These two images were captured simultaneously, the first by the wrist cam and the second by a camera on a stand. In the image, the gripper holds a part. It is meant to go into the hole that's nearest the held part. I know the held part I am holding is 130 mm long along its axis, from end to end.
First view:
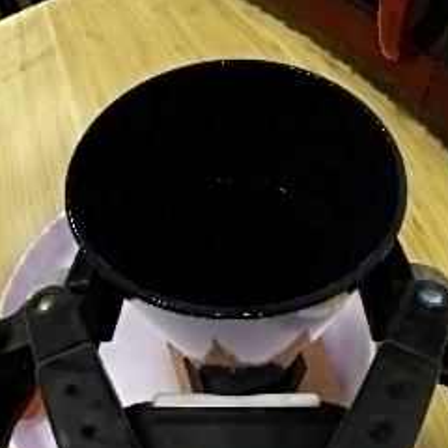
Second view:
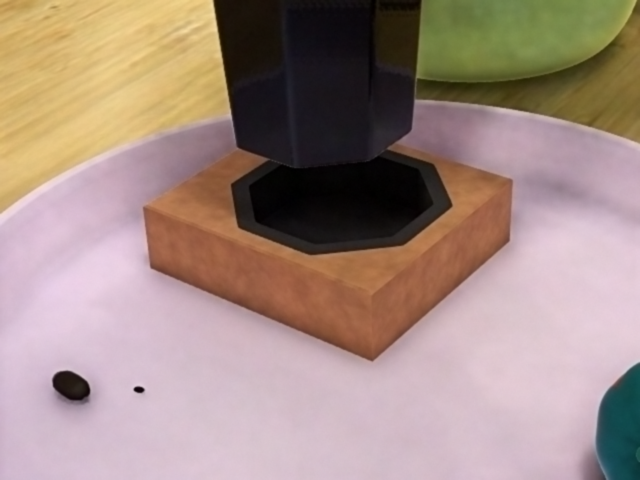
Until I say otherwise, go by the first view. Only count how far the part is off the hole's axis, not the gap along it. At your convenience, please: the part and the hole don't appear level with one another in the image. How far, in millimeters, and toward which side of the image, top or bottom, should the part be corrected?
Toward the bottom, 6.7 mm
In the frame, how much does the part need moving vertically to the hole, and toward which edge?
6.7 mm, toward the bottom edge
